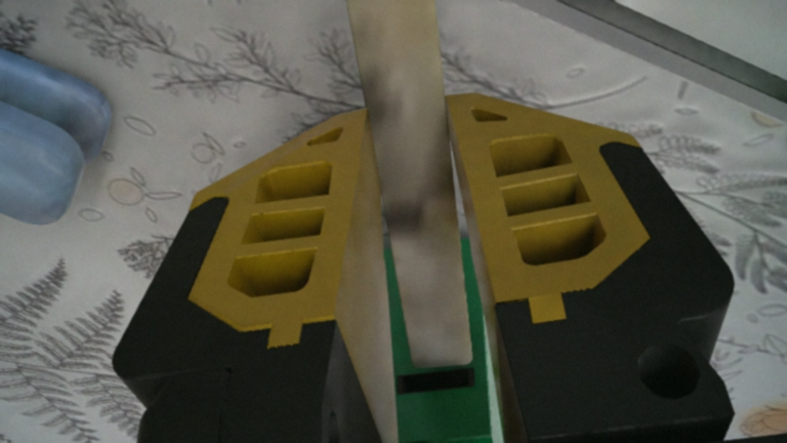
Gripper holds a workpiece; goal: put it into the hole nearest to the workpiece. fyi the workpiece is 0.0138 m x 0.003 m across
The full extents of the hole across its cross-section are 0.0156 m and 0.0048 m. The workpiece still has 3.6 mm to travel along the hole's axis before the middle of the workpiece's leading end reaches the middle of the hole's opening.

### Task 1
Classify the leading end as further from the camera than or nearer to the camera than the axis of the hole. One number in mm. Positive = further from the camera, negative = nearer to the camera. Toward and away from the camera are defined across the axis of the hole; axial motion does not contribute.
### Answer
2
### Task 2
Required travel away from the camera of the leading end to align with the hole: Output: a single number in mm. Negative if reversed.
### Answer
-2
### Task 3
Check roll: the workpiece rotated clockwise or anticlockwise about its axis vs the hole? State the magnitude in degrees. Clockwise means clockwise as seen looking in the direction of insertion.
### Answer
2° anticlockwise
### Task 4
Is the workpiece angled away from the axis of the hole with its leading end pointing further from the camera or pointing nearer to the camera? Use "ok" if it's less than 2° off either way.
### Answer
ok
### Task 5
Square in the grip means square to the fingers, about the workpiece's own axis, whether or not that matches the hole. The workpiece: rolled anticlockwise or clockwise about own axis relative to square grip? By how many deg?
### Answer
2° clockwise
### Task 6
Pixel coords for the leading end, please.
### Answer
[442, 362]
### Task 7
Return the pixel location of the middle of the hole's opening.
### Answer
[435, 381]
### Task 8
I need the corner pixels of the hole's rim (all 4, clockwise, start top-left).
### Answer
[402, 376], [468, 369], [469, 386], [402, 392]
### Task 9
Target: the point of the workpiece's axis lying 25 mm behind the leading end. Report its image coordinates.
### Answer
[432, 288]
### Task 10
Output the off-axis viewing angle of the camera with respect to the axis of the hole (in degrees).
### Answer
38
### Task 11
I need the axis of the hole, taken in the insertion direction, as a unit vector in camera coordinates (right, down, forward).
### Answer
[0.21, 0.73, 0.65]
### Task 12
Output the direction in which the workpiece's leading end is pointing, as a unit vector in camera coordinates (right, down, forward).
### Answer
[0.13, 0.73, 0.67]
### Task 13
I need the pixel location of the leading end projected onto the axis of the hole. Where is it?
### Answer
[432, 371]
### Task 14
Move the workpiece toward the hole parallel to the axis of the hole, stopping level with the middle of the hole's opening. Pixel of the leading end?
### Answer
[445, 371]
